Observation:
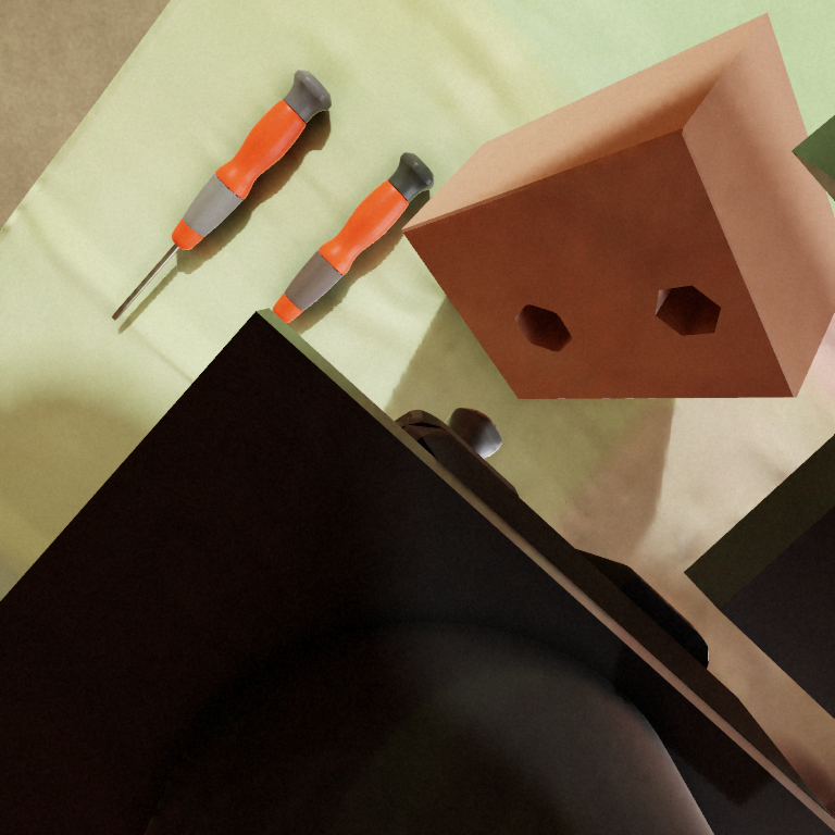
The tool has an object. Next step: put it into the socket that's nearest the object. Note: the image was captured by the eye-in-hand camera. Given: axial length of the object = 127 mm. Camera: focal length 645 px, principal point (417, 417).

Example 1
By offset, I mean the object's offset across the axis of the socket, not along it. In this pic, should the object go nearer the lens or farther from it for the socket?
Farther
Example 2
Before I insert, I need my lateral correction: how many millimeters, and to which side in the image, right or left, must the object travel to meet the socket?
1 mm, left
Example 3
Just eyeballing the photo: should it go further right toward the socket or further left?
It should go further left.
